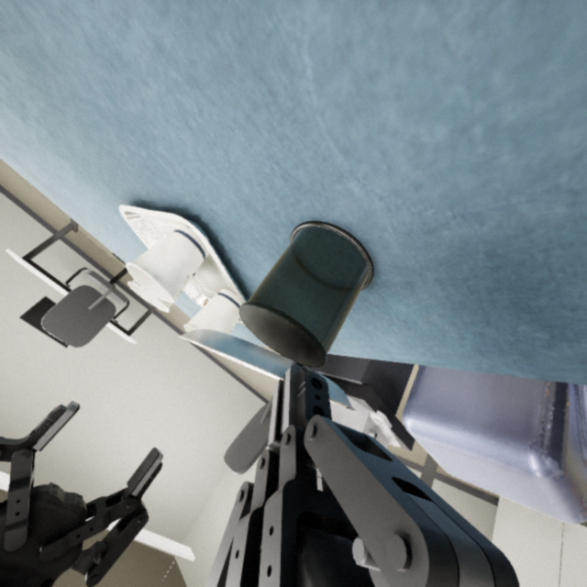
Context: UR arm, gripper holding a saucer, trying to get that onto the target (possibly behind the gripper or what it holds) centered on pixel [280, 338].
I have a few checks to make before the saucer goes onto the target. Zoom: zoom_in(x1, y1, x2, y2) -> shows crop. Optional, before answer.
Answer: zoom_in(160, 240, 400, 480)
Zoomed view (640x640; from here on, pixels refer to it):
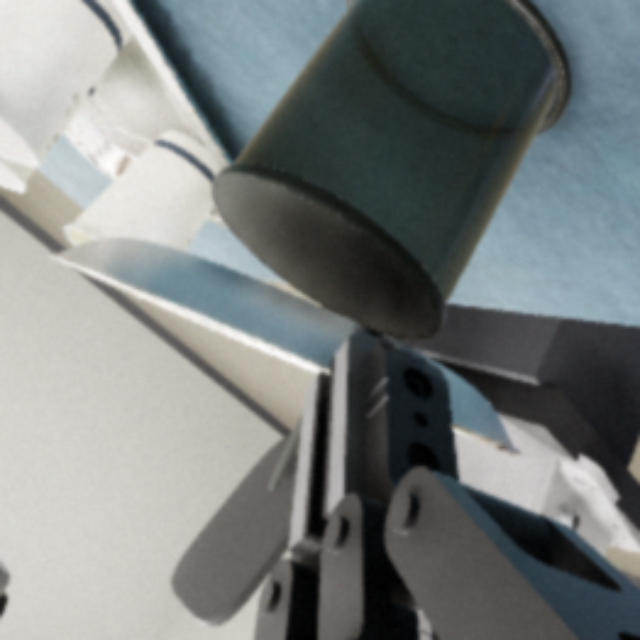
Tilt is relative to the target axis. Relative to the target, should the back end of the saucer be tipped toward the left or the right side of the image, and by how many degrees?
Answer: Toward the left side, 10 degrees
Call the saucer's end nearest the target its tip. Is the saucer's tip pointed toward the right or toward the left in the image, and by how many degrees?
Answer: Toward the left, 10°
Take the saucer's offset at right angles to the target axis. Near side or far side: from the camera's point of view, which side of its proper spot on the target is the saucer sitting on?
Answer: Near side
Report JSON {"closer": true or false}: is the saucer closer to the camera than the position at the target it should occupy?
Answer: {"closer": true}
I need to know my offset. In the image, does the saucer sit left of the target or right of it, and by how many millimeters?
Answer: Right of it, 3.1 mm
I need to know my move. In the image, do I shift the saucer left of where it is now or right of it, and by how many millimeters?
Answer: Left of it, 3.1 mm
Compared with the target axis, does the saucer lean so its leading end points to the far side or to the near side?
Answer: near side
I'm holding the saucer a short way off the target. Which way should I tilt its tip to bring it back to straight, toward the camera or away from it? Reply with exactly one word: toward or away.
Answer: away
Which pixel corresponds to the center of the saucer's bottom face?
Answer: (300, 312)
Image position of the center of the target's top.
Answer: (320, 262)
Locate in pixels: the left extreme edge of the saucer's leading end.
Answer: (130, 238)
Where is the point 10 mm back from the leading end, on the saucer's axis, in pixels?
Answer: (286, 344)
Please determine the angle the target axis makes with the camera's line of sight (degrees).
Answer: 72°
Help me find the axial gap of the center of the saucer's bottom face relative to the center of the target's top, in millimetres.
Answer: 18.8 mm
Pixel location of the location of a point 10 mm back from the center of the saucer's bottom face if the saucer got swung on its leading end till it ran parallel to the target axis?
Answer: (281, 341)
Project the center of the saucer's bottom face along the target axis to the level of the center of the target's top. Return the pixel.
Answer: (334, 260)
